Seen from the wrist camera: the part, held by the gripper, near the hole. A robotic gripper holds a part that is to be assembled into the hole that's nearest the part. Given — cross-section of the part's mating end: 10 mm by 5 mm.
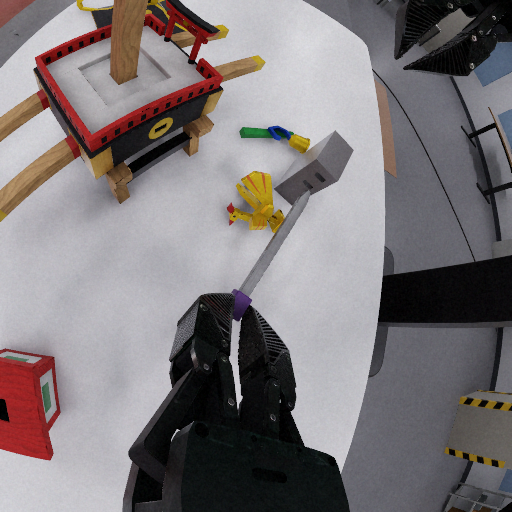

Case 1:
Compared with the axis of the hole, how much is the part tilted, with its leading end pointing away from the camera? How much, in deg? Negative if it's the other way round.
-8

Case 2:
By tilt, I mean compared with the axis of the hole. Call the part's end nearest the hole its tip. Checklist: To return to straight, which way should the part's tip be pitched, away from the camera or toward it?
The tip should be pitched 8° away from the camera.

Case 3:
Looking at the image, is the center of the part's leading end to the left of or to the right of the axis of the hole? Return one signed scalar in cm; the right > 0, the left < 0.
0.4

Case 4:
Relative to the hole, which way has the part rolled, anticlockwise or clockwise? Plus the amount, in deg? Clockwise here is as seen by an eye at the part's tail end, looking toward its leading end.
Unclear from this view: somewhere between 16° clockwise and 19° anticlockwise. I'd look again from closer, or from another side.

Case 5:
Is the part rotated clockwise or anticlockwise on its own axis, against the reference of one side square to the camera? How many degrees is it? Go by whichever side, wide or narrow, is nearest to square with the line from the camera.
Hard to tell from this view: somewhere between 45° clockwise and 9° clockwise. I'd look again from closer, or from another side.

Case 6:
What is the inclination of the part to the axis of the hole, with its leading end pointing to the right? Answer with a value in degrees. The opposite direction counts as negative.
0

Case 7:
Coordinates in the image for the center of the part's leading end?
(308,191)

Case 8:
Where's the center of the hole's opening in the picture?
(307,184)

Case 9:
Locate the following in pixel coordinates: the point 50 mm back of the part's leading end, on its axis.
(282,232)

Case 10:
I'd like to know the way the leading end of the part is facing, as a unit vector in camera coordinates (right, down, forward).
[0.53, -0.82, 0.23]

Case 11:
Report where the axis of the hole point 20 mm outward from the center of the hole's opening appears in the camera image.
(299,198)

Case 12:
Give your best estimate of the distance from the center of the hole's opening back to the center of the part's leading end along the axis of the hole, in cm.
0.8 cm

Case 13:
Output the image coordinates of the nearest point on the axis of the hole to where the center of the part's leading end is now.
(304,190)

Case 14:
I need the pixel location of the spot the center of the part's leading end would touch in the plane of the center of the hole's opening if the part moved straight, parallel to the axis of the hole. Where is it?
(311,185)

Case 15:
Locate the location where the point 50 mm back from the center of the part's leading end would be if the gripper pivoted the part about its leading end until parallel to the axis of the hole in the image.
(284,229)
